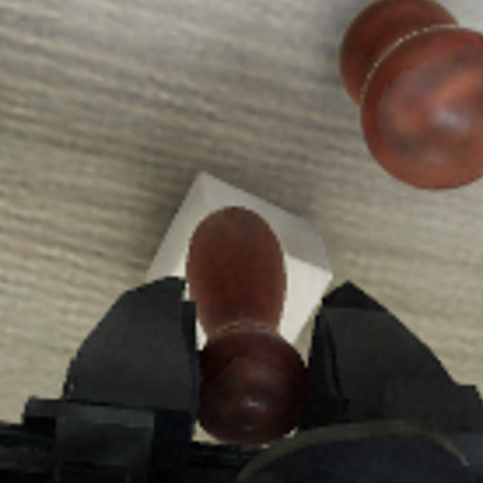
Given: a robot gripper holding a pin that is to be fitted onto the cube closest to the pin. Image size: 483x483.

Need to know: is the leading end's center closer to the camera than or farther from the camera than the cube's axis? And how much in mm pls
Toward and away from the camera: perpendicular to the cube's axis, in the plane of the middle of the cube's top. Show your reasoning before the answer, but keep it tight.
Leading end at x=232, y=246, cube at x=238, y=304
Gap along the axis ≈ 1.7 mm
Pushed straight on, it lands at x=232, y=242
Its miss has a component of 61.5 px closer to the camera
Scale that way ≈ 4.52 px/mm
Offset = 61.5 / 4.52 = 13.6 mm
Answer: closer, 13.6 mm
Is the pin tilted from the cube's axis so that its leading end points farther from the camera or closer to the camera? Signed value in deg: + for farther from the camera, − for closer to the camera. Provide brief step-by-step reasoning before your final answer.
If it were straight, the pin would be seen about 22° from end-on
It's seen about 19° from end-on
Its rear end leans 22 - 19 = 3° closer to the camera, so its leading end points farther from the camera
Answer: 3
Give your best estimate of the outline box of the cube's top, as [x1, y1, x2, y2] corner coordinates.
[143, 215, 335, 386]
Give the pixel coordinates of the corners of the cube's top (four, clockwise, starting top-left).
x=204, y=215, x=335, y=276, x=269, y=386, x=143, y=331
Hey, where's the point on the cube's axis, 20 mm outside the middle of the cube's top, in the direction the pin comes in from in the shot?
x=242, y=348
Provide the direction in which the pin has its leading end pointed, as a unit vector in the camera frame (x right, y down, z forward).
[0.02, -0.42, 0.91]
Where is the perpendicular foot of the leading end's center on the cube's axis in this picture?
x=238, y=307
